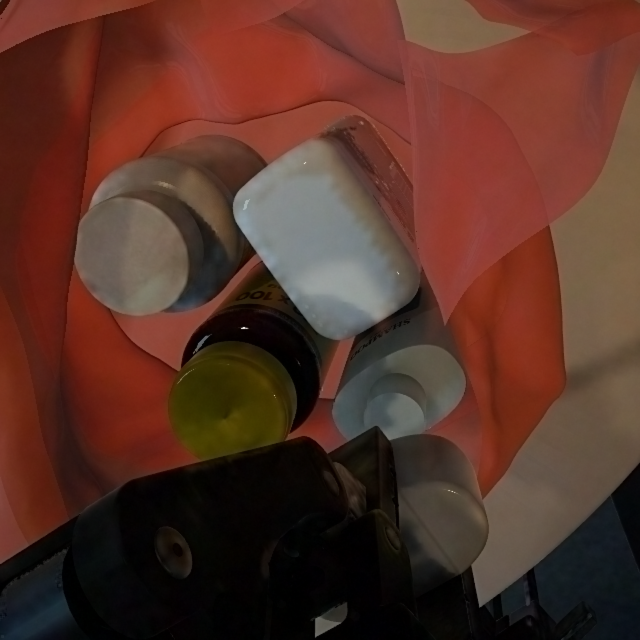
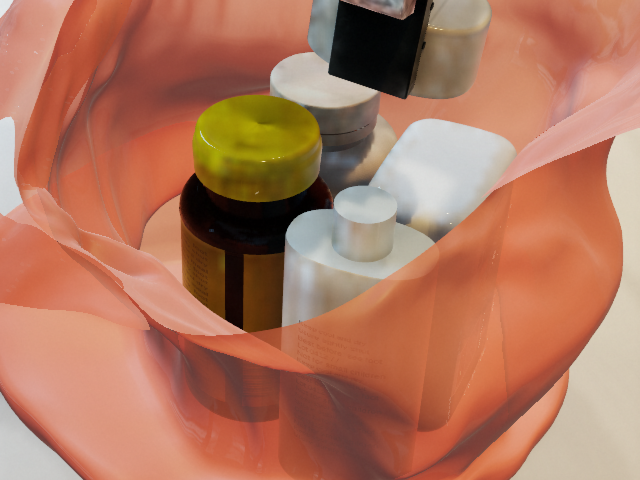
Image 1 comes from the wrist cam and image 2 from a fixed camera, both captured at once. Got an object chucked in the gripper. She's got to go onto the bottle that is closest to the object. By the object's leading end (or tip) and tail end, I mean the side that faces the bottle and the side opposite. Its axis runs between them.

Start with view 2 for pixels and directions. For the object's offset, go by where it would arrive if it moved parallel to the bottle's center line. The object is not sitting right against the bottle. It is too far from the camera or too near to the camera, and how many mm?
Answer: Too far from the camera, by 1 mm.

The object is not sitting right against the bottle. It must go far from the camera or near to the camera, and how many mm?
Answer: Near to the camera, by 1 mm.

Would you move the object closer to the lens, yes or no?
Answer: Yes

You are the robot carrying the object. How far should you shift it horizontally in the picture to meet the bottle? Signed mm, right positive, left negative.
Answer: -4 mm

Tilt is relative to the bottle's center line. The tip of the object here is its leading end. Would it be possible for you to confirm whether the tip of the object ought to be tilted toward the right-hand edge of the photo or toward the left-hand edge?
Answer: It ought to be tilted toward the right-hand edge.

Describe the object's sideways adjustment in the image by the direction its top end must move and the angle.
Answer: Left, 5°

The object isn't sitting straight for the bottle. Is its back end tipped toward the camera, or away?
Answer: Toward

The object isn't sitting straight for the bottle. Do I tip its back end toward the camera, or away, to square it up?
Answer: Away
